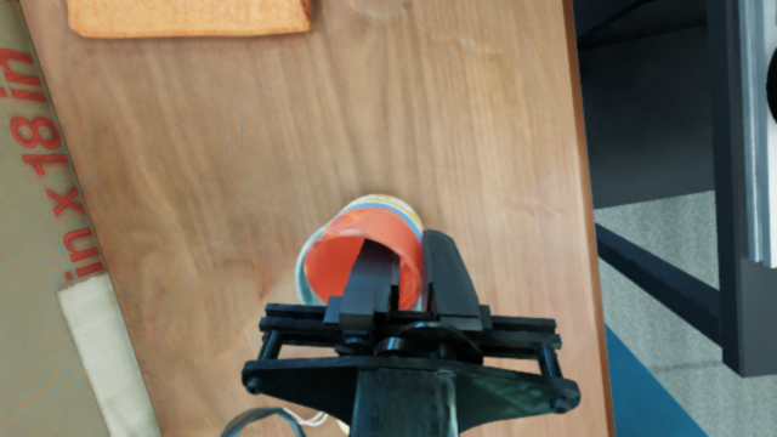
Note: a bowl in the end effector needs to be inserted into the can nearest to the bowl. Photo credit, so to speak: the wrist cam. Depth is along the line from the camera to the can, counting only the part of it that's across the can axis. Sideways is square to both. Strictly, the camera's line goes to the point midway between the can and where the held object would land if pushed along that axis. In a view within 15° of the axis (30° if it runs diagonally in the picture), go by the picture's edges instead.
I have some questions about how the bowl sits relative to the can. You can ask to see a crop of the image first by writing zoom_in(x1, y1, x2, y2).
zoom_in(190, 17, 610, 437)
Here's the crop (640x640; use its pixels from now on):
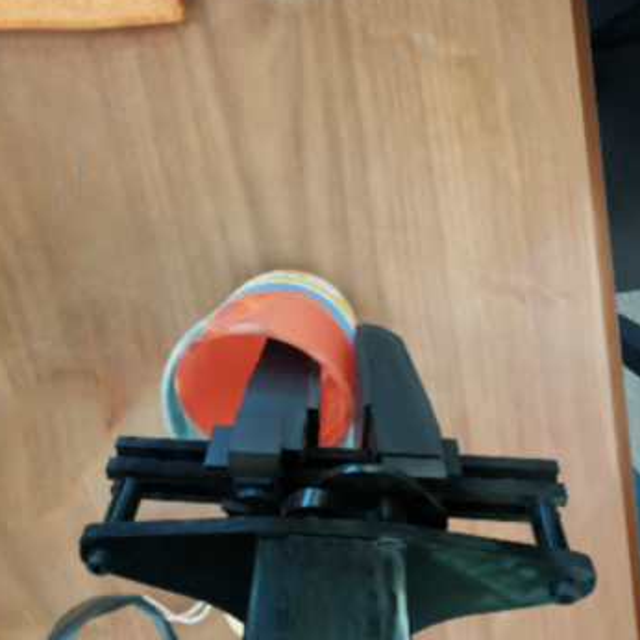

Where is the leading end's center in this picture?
(290, 327)

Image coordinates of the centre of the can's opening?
(259, 405)

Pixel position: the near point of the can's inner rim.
(298, 321)

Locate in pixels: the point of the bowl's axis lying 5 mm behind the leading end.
(286, 337)

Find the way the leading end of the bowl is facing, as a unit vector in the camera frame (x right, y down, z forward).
[0.22, -0.57, 0.79]

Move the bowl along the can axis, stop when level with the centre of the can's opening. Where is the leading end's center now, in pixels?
(293, 320)

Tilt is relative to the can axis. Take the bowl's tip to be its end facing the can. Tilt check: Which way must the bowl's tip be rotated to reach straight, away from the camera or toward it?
The tip must be rotated 24.7° away from the camera.

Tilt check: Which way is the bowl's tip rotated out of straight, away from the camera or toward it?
The tip is rotated 24.7° toward the camera.

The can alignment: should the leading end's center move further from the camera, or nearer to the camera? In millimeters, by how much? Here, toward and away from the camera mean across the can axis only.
29 mm further
